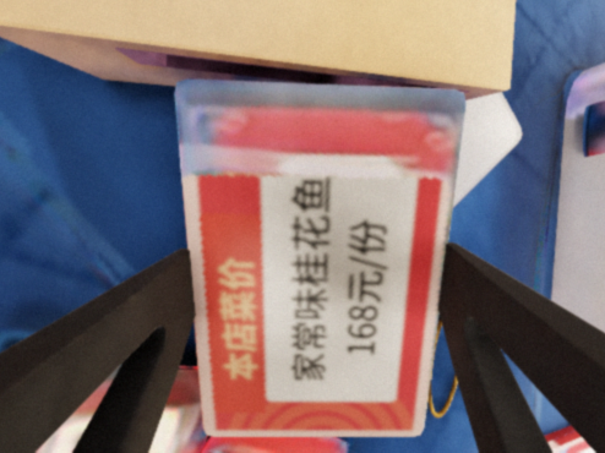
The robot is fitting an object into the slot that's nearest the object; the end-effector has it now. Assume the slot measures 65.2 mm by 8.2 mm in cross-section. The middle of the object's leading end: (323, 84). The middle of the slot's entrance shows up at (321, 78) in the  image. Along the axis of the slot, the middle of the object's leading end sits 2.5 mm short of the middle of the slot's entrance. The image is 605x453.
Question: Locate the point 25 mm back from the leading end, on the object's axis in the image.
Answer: (320, 198)
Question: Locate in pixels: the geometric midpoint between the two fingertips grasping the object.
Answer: (318, 265)
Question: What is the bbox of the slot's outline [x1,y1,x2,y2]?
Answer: [146, 52, 454, 96]
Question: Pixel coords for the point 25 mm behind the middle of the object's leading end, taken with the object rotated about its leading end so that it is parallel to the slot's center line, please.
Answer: (318, 203)
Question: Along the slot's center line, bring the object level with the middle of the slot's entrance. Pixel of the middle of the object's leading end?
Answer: (323, 72)
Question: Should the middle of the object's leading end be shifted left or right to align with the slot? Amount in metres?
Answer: 0.0005 m left
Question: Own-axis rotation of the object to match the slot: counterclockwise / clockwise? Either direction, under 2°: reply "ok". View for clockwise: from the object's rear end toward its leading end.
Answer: Clockwise
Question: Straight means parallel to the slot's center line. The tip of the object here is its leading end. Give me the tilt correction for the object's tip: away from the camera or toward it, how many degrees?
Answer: Away from the camera, 9°
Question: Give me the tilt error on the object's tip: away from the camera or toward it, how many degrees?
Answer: Toward the camera, 9°
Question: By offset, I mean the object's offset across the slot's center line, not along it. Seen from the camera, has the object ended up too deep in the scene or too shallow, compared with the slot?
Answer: Too shallow
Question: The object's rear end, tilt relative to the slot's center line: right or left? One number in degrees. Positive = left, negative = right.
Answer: -1
